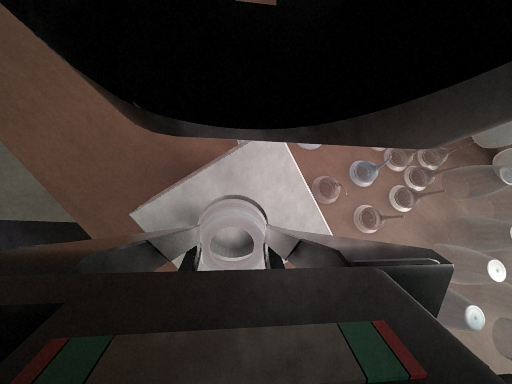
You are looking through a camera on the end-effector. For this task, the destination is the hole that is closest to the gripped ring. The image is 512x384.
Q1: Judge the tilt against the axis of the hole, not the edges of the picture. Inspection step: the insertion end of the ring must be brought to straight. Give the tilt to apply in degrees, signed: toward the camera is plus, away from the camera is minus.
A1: 4°
